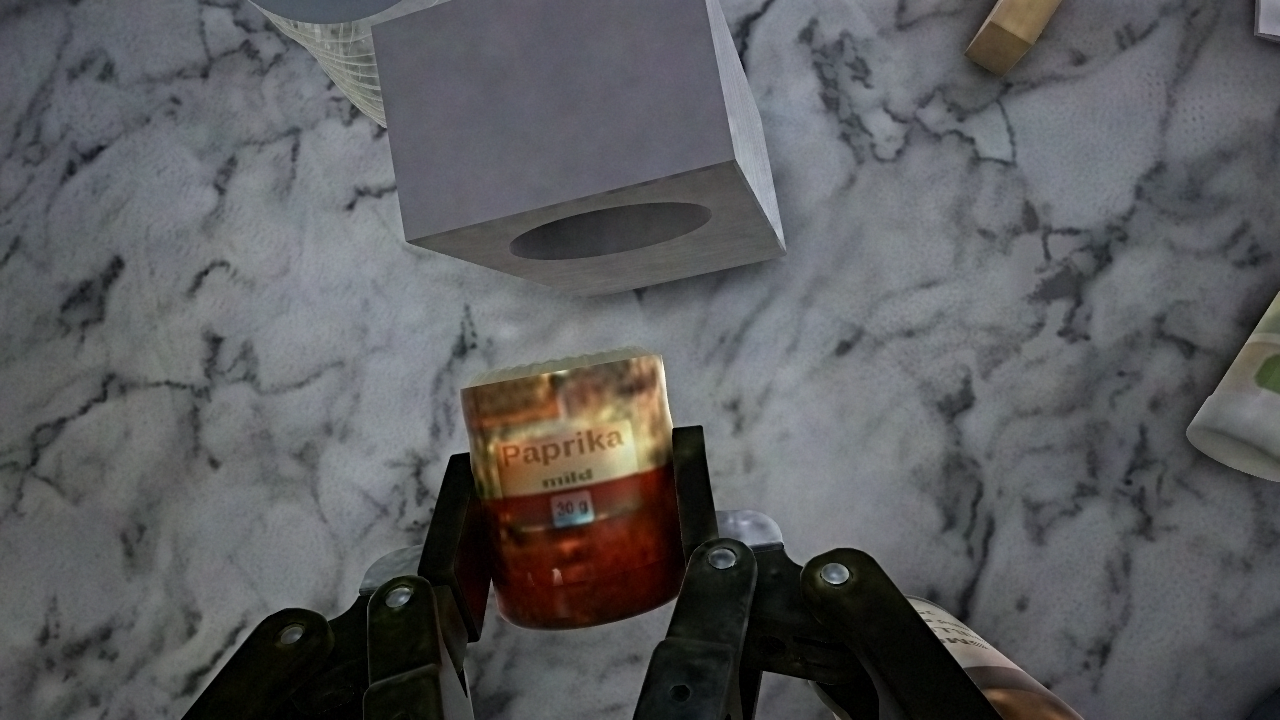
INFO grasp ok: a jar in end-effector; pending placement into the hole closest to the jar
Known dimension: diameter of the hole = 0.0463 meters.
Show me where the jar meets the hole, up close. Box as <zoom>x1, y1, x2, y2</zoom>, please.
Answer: <zoom>240, 20, 940, 720</zoom>
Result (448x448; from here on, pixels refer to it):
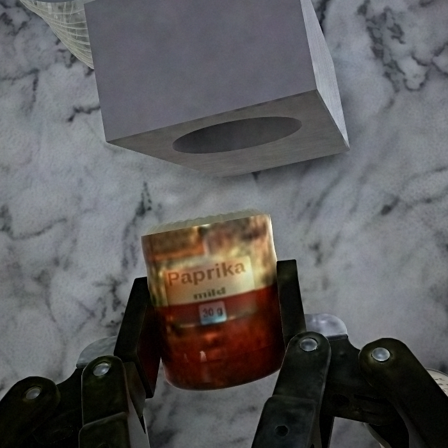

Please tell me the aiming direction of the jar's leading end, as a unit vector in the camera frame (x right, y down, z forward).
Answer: [-0.18, -0.98, 0.01]

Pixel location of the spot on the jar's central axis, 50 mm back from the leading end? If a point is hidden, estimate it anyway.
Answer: (229, 358)

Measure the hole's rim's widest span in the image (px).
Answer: 132 px

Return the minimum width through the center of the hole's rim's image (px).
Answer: 29 px

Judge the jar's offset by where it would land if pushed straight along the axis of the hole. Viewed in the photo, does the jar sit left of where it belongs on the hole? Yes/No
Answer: Yes

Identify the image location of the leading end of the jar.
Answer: (204, 216)

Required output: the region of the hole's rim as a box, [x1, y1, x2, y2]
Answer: [172, 116, 301, 153]

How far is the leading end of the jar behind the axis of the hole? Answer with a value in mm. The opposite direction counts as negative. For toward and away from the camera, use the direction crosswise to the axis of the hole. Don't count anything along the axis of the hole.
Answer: -0.7

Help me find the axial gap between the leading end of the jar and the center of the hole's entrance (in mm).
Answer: 25.8 mm

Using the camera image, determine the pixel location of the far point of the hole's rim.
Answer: (237, 150)

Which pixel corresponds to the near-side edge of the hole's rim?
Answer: (237, 119)

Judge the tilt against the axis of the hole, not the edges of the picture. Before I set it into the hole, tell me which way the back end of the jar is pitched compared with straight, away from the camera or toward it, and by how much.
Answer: Away from the camera by 3°

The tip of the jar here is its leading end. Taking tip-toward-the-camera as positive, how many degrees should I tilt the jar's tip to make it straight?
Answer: -3 degrees

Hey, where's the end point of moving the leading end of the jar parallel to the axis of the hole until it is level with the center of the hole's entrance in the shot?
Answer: (191, 144)

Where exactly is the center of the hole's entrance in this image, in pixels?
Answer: (237, 136)

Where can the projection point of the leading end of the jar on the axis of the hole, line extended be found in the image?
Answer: (250, 208)
